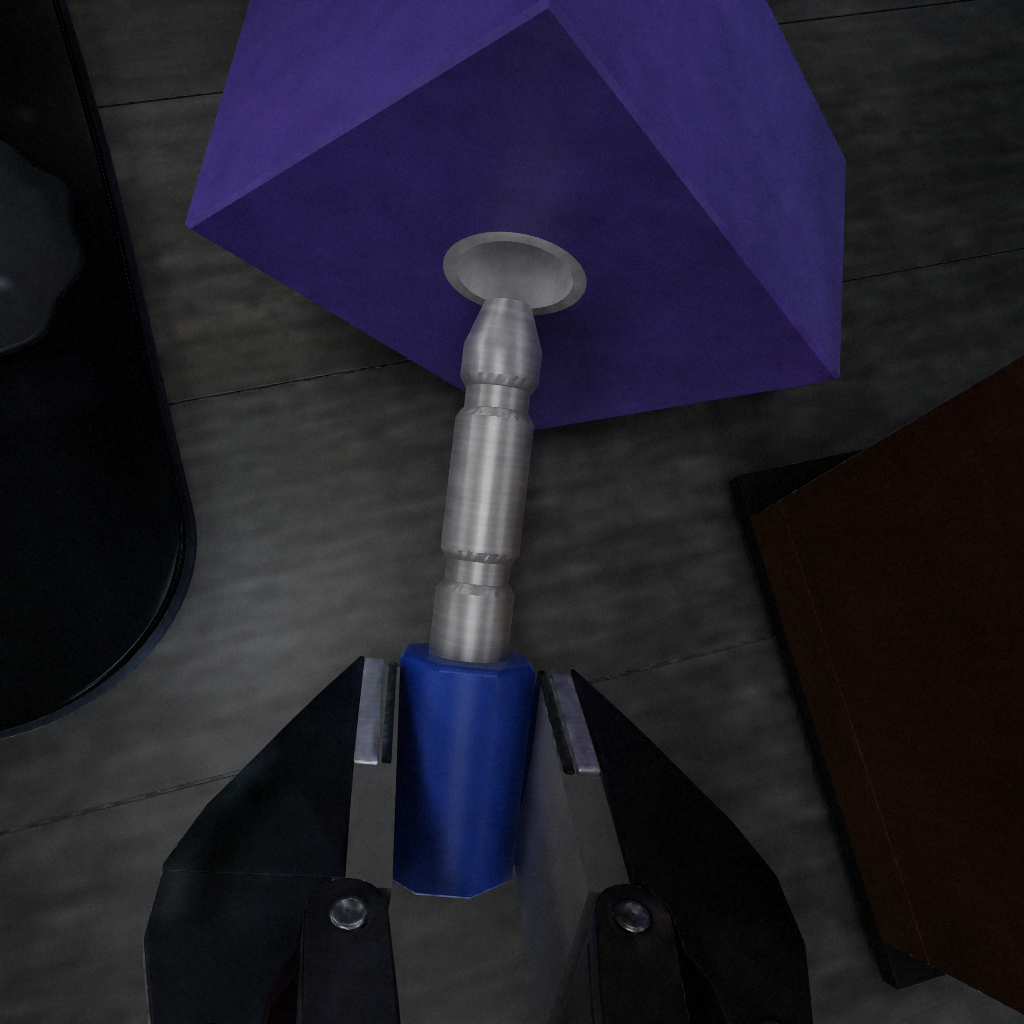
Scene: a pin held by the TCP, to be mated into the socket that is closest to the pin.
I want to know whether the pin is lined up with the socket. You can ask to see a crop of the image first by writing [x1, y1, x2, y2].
[270, 220, 680, 630]
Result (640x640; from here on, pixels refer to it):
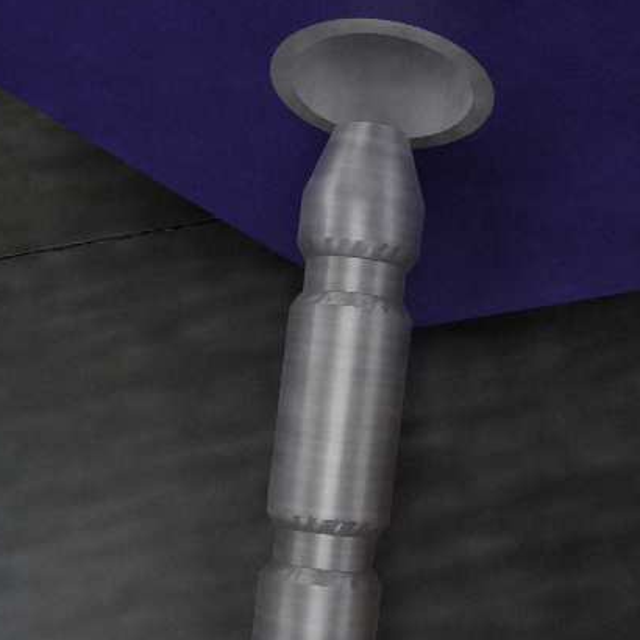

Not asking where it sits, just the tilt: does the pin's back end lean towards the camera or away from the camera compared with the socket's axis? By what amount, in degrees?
14° away

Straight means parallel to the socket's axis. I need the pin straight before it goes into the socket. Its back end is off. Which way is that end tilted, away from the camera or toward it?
Away from the camera.

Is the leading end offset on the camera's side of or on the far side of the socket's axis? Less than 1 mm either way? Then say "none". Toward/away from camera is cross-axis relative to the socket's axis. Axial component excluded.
Far side

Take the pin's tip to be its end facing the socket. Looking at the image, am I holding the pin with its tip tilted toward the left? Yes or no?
Yes
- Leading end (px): (371, 130)
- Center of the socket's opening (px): (381, 89)
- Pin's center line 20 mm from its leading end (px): (348, 333)
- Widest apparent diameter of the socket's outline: 183 px
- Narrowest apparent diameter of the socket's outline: 102 px
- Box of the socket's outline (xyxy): [291, 32, 472, 138]
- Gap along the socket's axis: 3.4 mm
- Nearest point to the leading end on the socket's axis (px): (376, 120)
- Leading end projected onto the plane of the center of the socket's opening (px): (376, 99)
